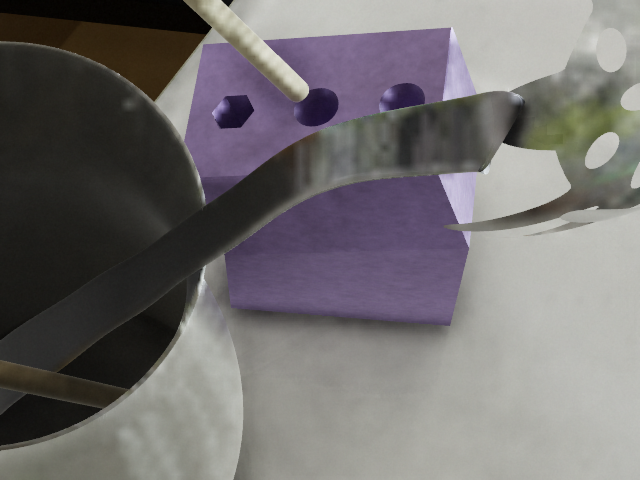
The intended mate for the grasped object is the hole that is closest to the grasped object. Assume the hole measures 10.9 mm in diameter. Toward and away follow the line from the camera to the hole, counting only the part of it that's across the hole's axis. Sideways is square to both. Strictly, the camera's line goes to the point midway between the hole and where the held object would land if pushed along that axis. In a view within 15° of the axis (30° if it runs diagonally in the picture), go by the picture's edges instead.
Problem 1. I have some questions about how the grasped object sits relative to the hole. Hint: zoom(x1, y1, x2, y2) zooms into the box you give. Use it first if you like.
zoom(230, 10, 370, 150)
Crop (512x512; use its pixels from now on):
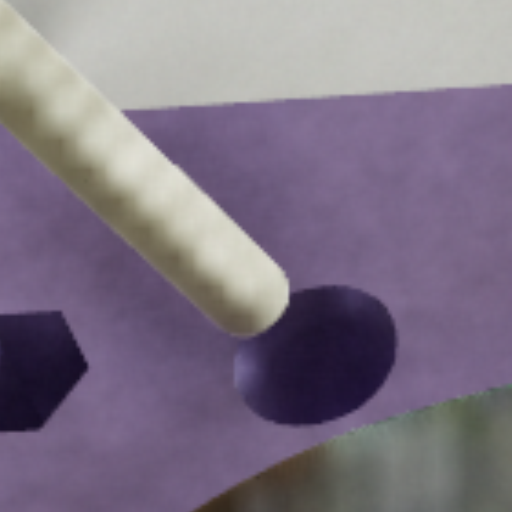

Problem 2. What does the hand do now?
Swing the grasped object's back end 16 deg to the right and 13 deg nearer to the camera, pivoting on its leading end. Then slide it straight in.

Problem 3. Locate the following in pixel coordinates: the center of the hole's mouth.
(315, 355)

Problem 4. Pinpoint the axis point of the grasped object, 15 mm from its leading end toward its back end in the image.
(121, 176)

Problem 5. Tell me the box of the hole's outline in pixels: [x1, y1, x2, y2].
[234, 286, 397, 425]

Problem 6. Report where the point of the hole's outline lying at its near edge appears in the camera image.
(345, 416)

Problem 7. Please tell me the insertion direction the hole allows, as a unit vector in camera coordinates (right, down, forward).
[0.28, 0.50, 0.82]

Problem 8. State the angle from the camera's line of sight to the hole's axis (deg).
39 deg

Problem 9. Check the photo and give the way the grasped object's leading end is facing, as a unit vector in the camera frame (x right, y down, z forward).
[0.59, 0.51, 0.63]

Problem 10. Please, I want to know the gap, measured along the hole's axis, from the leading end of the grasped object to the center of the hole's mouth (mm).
5.2 mm

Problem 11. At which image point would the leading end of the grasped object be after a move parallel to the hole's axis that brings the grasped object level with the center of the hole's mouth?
(286, 356)
